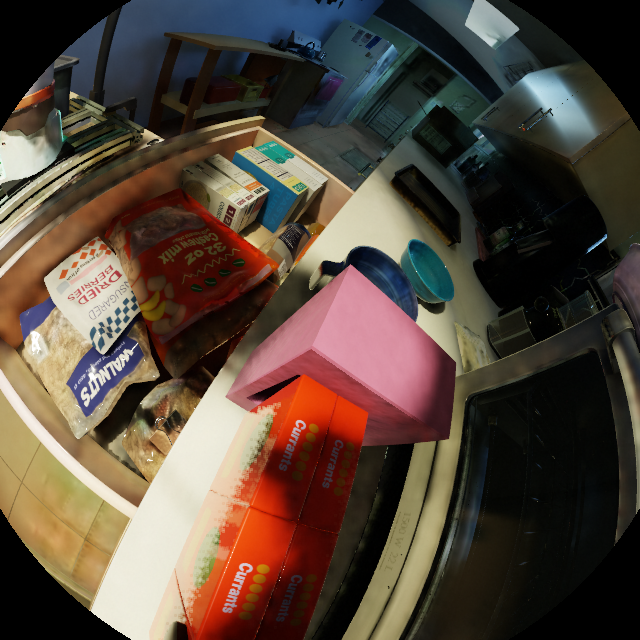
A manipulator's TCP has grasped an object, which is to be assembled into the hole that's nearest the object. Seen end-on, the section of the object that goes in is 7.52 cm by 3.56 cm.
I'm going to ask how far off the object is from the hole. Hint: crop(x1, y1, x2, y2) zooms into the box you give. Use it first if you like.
crop(100, 280, 460, 640)
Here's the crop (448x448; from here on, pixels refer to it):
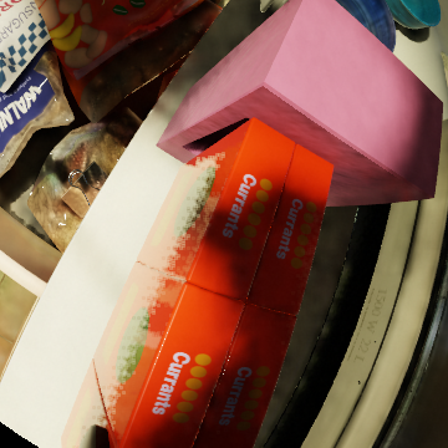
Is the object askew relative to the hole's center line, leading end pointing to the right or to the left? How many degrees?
3.0 degrees left
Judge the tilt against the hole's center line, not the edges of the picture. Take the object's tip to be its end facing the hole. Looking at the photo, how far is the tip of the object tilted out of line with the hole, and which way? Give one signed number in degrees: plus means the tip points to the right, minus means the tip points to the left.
-3.0°
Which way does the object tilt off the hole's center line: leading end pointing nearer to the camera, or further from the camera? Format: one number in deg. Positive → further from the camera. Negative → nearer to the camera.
7.5
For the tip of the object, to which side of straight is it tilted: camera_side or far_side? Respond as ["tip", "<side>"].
["tip", "far_side"]
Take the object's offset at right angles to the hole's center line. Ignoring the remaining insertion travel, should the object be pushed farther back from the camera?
Yes.
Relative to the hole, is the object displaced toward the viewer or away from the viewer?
Toward the viewer
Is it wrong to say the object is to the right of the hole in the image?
No
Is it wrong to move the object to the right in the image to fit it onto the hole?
Yes
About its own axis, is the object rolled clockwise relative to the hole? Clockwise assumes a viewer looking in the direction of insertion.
no
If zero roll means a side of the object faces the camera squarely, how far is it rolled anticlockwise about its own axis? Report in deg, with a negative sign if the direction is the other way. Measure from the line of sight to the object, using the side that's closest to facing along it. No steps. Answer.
-21.3
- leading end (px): (244, 167)
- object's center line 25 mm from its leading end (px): (223, 220)
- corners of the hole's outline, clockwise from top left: (181, 146), (247, 117), (327, 167), (236, 179)
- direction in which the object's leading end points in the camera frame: [0.27, -0.65, 0.71]
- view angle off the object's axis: 66.5 degrees
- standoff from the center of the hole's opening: 5 mm
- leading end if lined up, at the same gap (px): (235, 167)
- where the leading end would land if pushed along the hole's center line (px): (248, 156)
